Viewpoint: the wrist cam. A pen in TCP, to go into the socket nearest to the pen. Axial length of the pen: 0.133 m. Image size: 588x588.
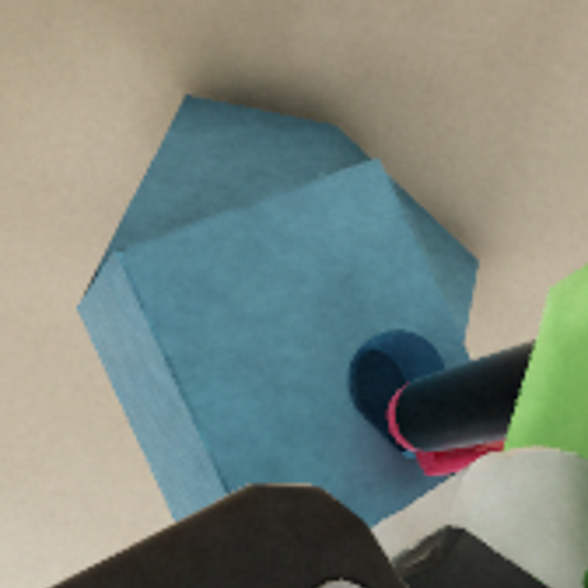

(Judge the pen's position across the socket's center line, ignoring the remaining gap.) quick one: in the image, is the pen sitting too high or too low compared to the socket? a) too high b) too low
b
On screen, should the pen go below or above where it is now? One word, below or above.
above
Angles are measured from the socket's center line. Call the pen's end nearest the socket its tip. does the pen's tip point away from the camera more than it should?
no
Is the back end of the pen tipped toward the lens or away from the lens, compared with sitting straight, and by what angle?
Away from the lens, 2.8°
